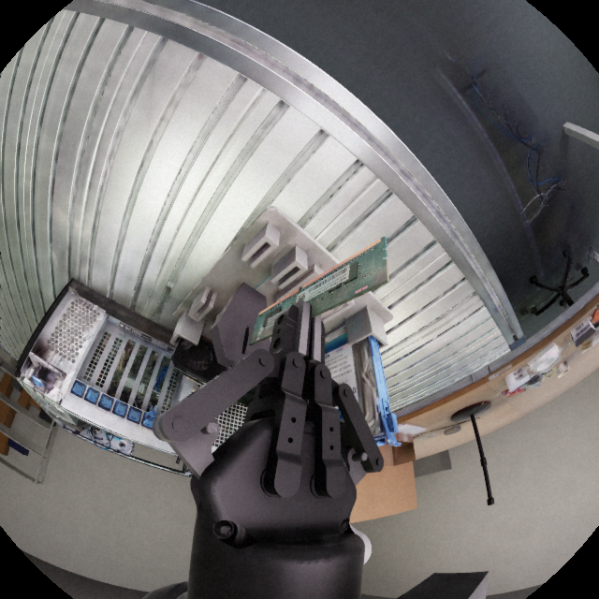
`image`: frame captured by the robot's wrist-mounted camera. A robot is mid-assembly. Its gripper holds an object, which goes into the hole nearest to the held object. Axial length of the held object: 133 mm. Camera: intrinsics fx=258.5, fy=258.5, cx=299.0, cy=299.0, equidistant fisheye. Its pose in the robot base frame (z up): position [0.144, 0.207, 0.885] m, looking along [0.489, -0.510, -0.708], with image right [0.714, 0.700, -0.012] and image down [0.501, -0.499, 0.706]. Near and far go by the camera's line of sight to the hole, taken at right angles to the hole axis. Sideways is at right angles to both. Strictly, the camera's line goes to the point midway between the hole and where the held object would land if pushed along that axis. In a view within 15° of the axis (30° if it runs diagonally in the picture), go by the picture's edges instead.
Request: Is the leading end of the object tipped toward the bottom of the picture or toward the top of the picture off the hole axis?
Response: Up

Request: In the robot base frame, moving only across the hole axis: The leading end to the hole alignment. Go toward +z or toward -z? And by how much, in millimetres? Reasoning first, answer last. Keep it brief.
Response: Move toward the bottom of the picture ≈ 3.4 mm, along [0.82, 0.00, 0.57]
Move further from the camera ≈ 10.3 mm, along [0.57, 0.00, -0.82]
z: 3.4 × 0.57 + 10.3 × -0.82 = -6.5 mm
So: -z, 6.5 mm

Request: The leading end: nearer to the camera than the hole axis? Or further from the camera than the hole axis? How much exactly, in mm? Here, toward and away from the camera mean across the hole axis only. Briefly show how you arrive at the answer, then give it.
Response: Leading end at (254, 329), hole at (245, 339)
Gap along the axis ≈ 25.9 mm
Pushed straight in, it lands at (237, 341)
Its miss has a component of 8.0 px nearer to the camera
Scale that way ≈ 0.78 px/mm
Offset = 8.0 / 0.78 = 10.3 mm
So: Nearer, 10.3 mm

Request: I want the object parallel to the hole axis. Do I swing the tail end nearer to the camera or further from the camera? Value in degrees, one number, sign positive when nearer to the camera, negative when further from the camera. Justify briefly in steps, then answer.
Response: If it were straight, the object would be seen about 47° from end-on
It's seen about 32° from end-on
Its tail end leans 47 - 32 = 15° nearer to the camera, so its leading end points further from the camera
So: -15

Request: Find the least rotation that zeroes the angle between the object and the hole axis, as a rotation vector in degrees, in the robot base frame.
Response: [-15, 0, -5]

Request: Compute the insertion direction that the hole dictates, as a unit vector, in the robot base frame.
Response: [0.00, -1.00, 0.00]
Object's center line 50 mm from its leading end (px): (288, 310)
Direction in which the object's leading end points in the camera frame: [-0.61, 0.34, 0.71]
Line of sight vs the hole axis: 44 degrees
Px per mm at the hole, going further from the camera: 0.8
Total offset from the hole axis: 10.9 mm
